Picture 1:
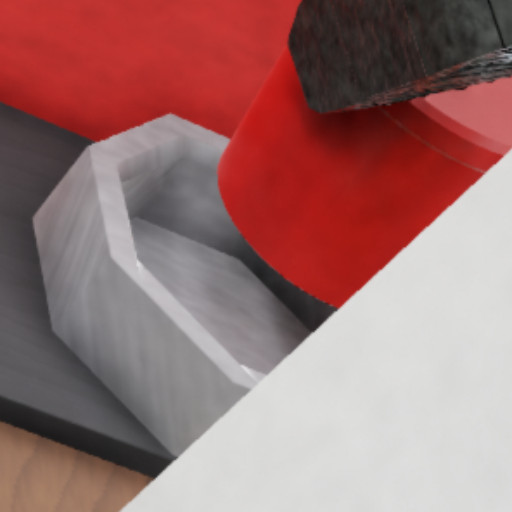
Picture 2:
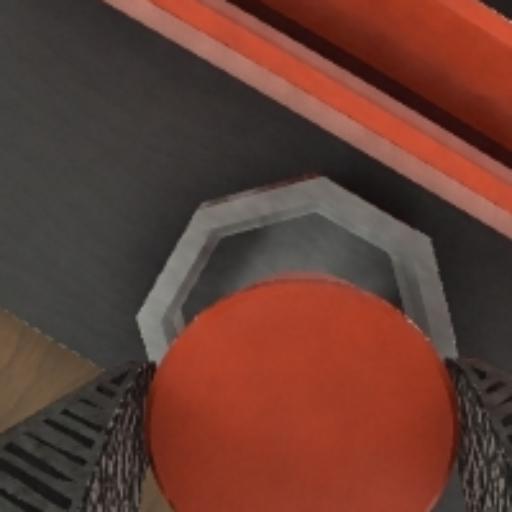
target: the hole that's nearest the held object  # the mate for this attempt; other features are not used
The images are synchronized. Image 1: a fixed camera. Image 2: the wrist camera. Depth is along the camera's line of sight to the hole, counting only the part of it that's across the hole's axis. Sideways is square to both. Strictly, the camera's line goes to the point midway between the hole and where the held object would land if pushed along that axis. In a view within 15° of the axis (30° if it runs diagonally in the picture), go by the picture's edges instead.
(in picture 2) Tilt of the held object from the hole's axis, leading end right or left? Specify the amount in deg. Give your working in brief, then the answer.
Leading end at [301, 365]
30 mm back along its center line: [301, 428]
If it were straight, that would be at [314, 428]
The difference has a component of 12.8 px left
At about 7.74 px/mm, that's 12.8 / 7.74 = 1.7 mm
Its back end leans asin(1.7 / 30) = 3° that way, so its leading end points right
=> Right, 3°

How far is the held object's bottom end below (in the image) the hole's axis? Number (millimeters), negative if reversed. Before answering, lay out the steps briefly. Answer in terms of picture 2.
Leading end at [301, 365], hole at [299, 338]
Gap along the axis ≈ 10.3 mm
Pushed straight in, it lands at [298, 349]
Its miss has a component of 10.7 px down in the image
Scale that way ≈ 5.41 px/mm
Offset = 10.7 / 5.41 = 2.0 mm
=> +2.0
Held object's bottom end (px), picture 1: [321, 227]
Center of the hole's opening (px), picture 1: [269, 269]
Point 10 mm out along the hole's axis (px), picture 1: [312, 217]
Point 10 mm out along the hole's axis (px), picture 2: [302, 353]
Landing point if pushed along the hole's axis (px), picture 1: [276, 280]
